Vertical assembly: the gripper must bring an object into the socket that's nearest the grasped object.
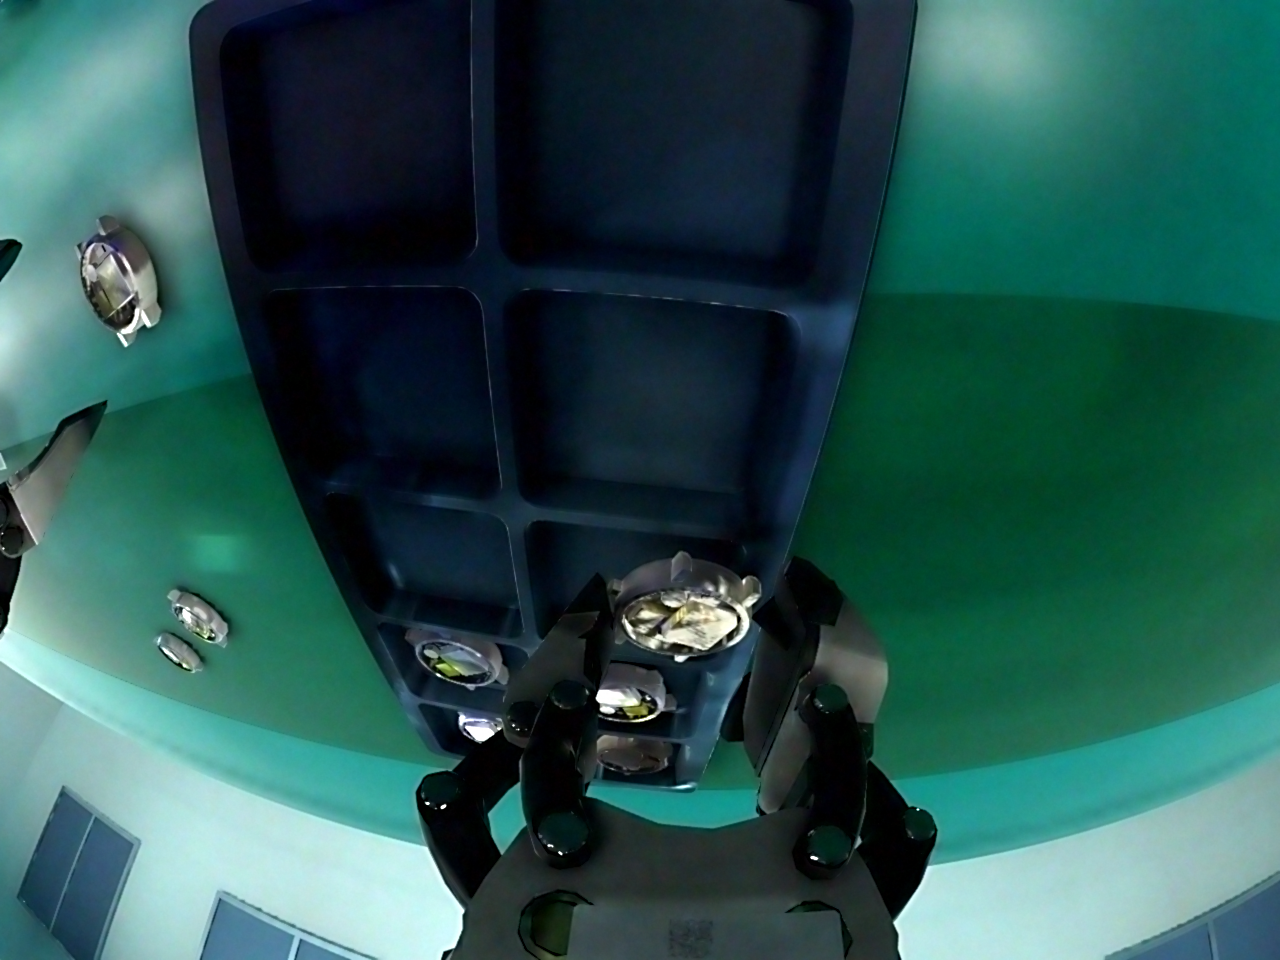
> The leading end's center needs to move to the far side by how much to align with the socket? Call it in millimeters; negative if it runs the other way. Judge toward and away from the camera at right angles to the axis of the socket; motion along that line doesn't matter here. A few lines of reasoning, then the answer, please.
Leading end at (683, 595), socket at (630, 601)
Gap along the axis ≈ 9.8 mm
Pushed straight in, it lands at (685, 568)
Its miss has a component of 37.9 px to the near side
Scale that way ≈ 2.13 px/mm
Offset = 37.9 / 2.13 = 17.8 mm
Final answer: +17.8
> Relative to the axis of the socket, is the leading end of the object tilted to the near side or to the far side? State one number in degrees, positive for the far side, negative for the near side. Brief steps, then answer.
Leading end at (683, 595)
10 mm back along its center line: (682, 625)
If it were straight, that would be at (681, 624)
The difference has a component of 1.8 px to the far side
At about 2.21 px/mm, that's 1.8 / 2.21 = 0.8 mm
Its back end leans asin(0.8 / 10) = 5° that way, so its leading end points to the near side
Final answer: -5
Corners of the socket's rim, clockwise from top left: (522, 518), (750, 543), (716, 663), (539, 642)
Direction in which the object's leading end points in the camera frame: [0.08, -0.70, 0.71]
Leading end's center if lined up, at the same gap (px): (627, 626)
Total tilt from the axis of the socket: 5 degrees
